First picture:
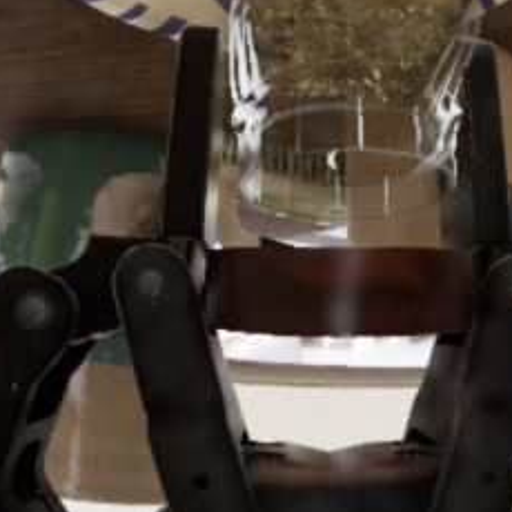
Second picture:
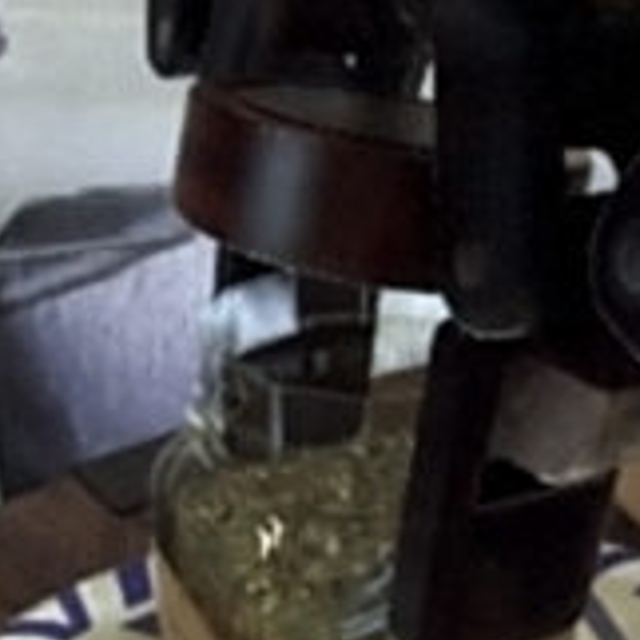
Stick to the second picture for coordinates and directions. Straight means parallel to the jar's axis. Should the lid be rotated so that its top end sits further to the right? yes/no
no

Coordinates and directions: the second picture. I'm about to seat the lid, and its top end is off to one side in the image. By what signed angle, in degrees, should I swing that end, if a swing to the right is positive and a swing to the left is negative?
-9°

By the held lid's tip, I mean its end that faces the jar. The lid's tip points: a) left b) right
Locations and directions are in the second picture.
a

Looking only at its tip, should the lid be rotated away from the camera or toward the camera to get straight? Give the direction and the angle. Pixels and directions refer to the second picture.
Away from the camera, 5°

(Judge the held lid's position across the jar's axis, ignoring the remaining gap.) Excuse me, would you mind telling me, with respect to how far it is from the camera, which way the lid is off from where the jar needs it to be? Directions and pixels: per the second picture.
Too near the camera
